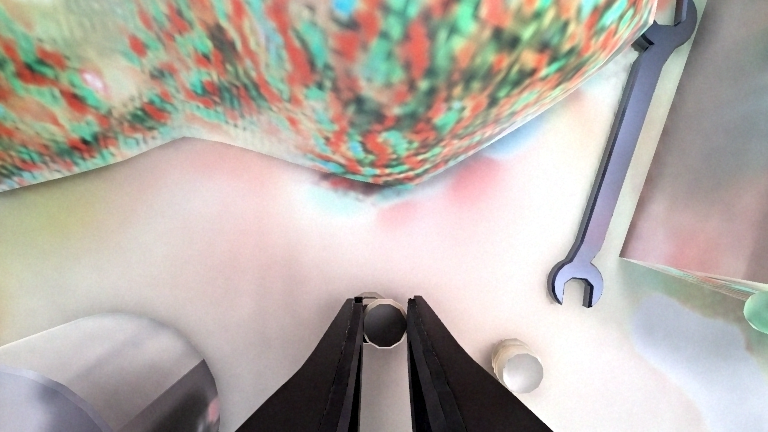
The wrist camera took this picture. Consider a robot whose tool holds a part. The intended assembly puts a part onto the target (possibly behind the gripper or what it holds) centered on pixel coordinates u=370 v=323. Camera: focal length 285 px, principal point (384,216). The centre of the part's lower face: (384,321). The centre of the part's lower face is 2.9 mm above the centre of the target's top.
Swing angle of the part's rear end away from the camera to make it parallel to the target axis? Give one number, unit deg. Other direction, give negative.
5
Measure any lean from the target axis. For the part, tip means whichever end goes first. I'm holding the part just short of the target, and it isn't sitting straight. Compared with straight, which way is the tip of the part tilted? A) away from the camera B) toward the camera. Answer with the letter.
A
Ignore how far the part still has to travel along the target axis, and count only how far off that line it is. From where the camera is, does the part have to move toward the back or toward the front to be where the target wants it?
back
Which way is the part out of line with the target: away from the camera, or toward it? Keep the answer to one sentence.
It is out of line toward the camera.
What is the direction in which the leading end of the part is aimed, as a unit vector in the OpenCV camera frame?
[-0.02, 0.08, 1.00]
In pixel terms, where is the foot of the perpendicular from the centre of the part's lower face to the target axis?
(370,326)
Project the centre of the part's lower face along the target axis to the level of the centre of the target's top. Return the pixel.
(384,318)
